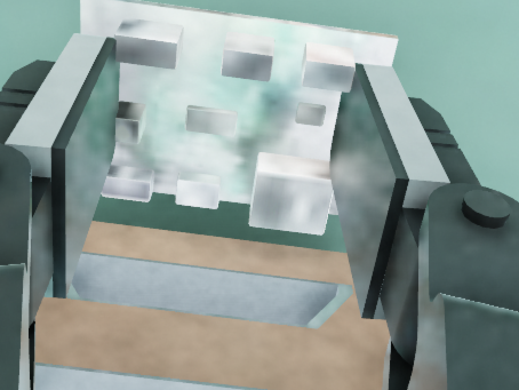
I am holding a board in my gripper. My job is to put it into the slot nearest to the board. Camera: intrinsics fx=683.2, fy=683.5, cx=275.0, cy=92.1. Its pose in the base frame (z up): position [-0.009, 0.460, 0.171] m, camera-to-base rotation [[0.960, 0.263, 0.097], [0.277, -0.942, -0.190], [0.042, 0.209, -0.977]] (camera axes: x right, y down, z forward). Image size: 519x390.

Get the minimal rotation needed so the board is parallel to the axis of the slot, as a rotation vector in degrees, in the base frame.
[-3, 0, 0]

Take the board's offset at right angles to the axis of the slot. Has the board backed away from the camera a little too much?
Yes

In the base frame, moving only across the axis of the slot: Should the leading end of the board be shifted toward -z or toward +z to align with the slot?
+z

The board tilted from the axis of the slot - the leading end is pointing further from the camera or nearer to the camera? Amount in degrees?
3.1° further

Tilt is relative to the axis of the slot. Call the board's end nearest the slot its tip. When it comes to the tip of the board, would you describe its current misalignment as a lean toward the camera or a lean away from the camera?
Away

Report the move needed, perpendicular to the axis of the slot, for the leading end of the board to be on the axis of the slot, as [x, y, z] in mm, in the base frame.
[-2.0, -1.2, 3.4]

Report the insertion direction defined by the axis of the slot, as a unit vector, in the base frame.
[0.14, -0.96, -0.26]

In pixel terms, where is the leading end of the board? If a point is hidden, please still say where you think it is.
(217, 210)

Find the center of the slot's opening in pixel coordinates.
(196, 288)

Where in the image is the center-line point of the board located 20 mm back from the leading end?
(228, 120)

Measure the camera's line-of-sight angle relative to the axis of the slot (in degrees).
46.7

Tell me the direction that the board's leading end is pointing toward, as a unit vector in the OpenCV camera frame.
[-0.13, 0.86, 0.50]

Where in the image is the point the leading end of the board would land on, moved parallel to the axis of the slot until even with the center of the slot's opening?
(209, 277)

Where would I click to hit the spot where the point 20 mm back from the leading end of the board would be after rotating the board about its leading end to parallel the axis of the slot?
(229, 117)
